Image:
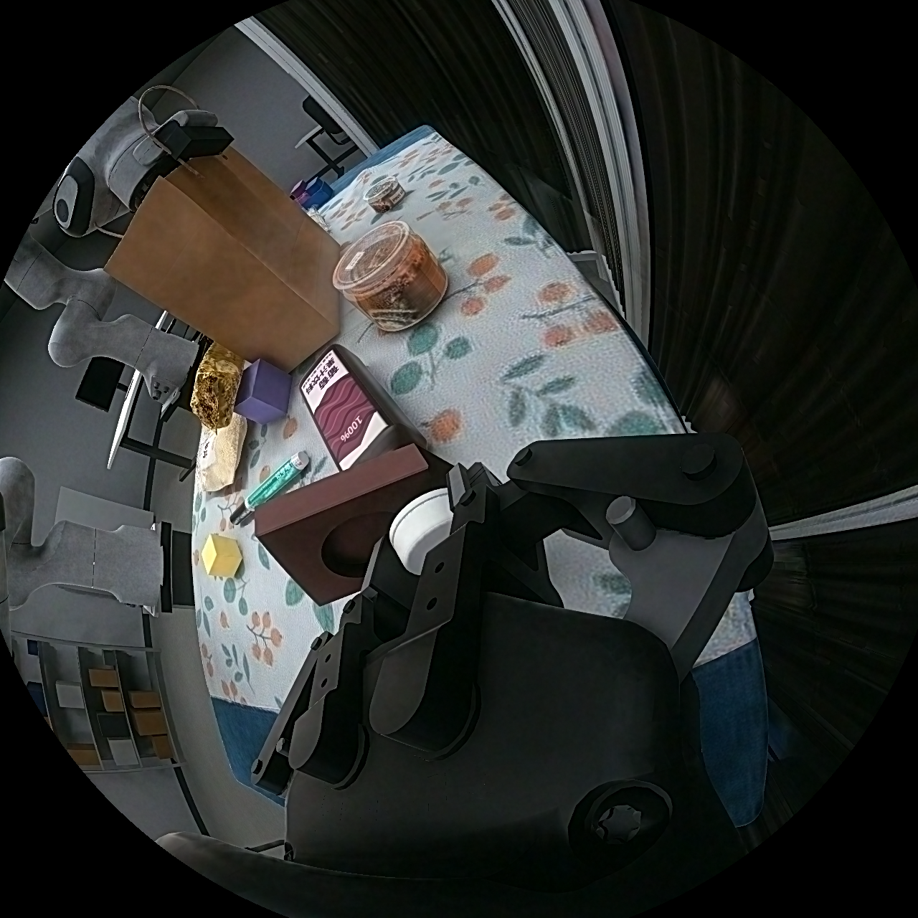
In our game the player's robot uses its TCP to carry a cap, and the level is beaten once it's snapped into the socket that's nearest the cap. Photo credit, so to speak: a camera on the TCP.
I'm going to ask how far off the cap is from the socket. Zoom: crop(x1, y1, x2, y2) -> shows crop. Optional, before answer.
crop(300, 340, 600, 640)
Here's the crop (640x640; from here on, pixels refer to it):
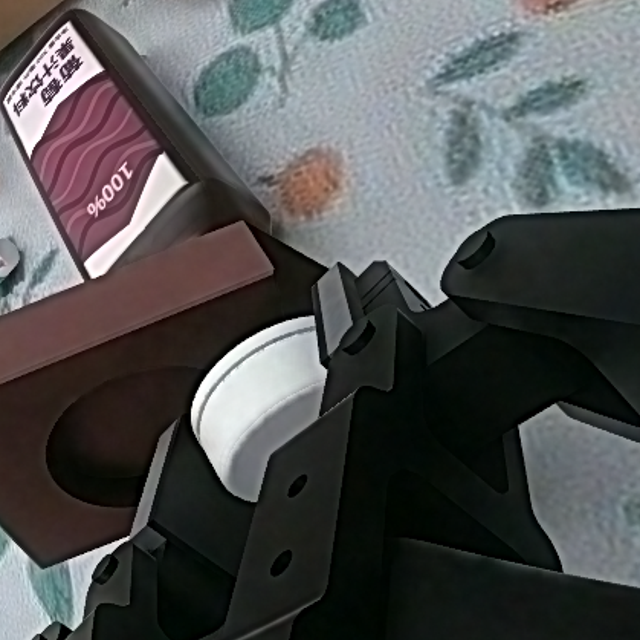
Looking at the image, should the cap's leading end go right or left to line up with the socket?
left
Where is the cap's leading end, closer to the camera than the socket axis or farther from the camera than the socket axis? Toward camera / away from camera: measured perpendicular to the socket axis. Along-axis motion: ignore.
closer
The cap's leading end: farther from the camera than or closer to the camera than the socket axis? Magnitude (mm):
9.5 mm closer
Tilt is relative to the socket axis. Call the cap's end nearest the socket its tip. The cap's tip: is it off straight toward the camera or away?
Toward, by 3.6°.
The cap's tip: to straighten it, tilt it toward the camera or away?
Away, by 3.6°.
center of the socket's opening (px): (148, 443)
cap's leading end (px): (283, 388)
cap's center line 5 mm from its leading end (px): (294, 407)
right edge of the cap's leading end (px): (369, 346)
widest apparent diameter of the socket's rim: 207 px
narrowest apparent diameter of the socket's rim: 132 px
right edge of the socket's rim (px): (244, 401)
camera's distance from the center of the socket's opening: 15.0 cm
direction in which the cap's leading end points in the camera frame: [-0.47, -0.60, 0.65]
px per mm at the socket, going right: 4.8
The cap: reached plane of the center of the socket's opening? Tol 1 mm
no
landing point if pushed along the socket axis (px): (266, 358)
